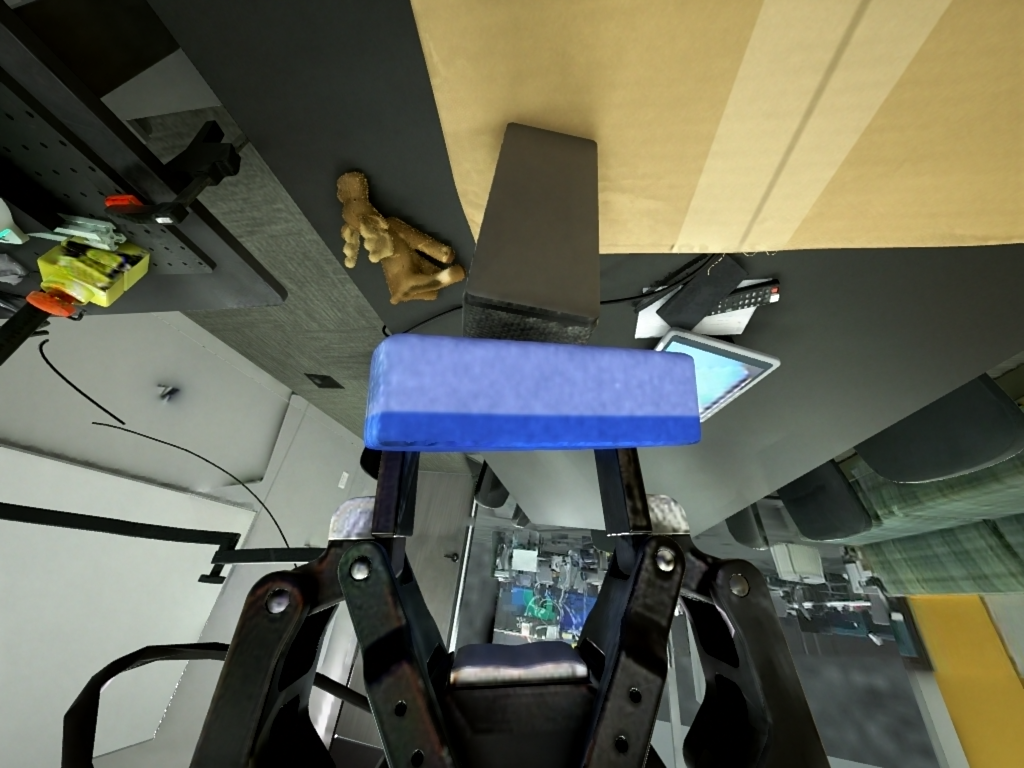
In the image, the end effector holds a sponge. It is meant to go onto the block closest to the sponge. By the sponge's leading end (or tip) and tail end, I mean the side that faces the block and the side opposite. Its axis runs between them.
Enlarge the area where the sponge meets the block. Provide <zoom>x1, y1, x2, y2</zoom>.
<zoom>350, 100, 870, 620</zoom>
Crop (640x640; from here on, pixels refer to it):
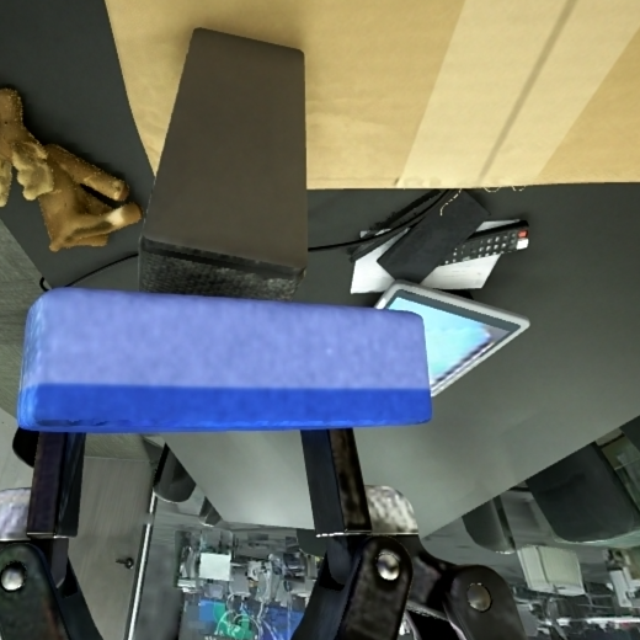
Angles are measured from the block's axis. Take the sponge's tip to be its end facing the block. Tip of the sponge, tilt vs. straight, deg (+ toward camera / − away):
18°
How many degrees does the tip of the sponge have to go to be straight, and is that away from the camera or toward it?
18°, away from the camera
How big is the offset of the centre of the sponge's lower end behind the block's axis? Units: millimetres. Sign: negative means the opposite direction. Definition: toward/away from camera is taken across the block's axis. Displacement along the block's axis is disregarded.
0.4
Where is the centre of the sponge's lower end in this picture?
(200, 358)
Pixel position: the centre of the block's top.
(215, 290)
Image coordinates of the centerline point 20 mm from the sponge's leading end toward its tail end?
(200, 429)
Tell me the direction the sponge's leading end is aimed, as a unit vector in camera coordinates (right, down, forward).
[0.00, -0.98, 0.21]
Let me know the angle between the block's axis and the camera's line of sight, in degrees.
52°
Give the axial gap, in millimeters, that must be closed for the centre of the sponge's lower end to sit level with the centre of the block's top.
24.6 mm
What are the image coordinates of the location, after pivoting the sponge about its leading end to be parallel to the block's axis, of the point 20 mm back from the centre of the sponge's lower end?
(191, 424)
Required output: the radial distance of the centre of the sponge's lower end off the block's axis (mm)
2.1 mm
